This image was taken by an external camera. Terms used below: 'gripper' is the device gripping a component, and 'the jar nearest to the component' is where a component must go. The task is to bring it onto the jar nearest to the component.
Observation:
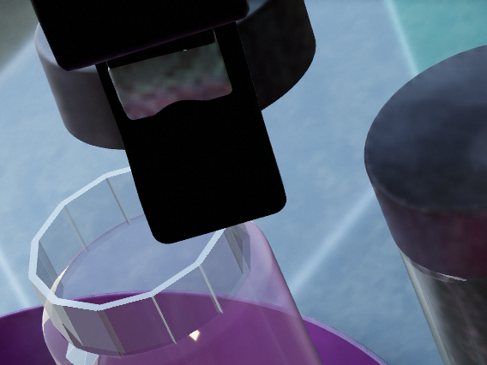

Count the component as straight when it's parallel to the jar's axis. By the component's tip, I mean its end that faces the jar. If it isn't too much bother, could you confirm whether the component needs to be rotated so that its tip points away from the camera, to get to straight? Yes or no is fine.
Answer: Yes

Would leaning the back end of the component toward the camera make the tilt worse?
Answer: No

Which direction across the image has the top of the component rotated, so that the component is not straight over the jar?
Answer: Right

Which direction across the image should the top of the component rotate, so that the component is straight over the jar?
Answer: Left

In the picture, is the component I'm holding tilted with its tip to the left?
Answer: Yes

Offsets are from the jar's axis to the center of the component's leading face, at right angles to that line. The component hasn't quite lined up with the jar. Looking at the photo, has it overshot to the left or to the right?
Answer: It has overshot to the right.
